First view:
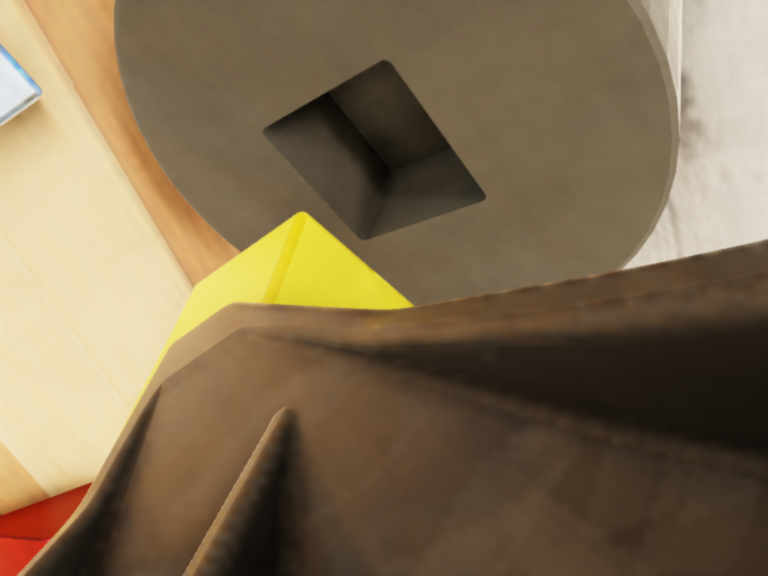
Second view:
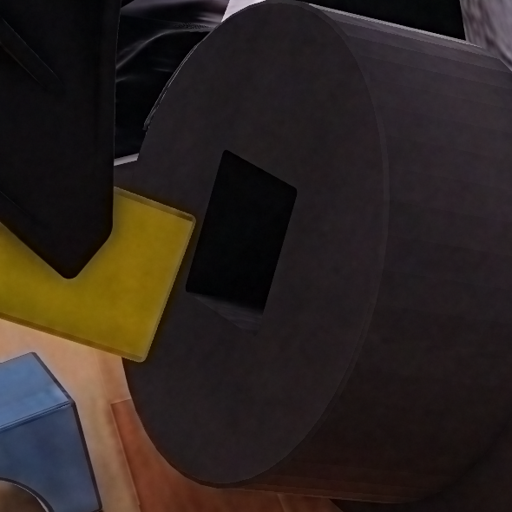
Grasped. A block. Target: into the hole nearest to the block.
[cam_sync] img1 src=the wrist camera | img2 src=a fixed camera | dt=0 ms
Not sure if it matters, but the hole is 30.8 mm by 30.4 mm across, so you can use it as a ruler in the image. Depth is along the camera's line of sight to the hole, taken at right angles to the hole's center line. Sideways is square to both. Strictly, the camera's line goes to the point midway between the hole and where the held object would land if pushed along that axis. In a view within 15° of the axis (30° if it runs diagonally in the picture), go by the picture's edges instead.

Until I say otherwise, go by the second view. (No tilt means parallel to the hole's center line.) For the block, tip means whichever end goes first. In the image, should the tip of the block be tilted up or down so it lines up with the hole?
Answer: up

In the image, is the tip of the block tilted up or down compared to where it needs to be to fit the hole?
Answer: down

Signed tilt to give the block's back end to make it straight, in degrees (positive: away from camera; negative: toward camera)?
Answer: +2.8°

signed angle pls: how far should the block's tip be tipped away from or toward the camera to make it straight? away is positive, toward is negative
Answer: -2.8°

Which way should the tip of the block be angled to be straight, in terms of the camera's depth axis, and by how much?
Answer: Toward the camera, 2.8°

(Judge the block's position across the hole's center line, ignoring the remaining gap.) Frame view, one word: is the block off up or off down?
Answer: down

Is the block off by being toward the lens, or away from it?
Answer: Toward the lens, 3.9 mm.

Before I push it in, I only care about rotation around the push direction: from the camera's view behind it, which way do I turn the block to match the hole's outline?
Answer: Clockwise
